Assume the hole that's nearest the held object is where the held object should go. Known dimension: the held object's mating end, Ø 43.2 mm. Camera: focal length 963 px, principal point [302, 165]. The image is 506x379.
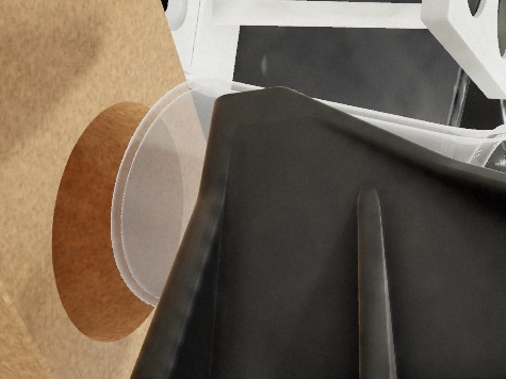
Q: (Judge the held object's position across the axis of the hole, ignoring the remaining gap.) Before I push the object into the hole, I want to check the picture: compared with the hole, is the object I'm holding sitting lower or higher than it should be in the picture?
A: higher
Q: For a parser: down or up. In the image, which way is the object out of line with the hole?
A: up
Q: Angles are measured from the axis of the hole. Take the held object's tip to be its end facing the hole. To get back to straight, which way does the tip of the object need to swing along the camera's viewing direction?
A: Toward the camera
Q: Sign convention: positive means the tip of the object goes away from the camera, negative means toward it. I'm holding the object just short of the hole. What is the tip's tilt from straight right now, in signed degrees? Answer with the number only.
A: 4
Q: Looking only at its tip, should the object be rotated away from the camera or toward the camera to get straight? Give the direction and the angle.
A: Toward the camera, 4°
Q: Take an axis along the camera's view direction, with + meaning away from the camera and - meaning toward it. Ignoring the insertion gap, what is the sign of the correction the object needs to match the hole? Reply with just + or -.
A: -
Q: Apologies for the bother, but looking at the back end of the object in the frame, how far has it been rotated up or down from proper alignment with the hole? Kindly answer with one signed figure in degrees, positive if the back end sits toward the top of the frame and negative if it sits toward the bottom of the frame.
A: -8°
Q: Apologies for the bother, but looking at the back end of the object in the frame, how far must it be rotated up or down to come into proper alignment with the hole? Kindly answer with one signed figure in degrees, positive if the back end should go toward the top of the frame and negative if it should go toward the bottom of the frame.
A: +8°
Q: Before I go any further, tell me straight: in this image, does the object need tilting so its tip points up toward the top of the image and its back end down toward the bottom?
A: No
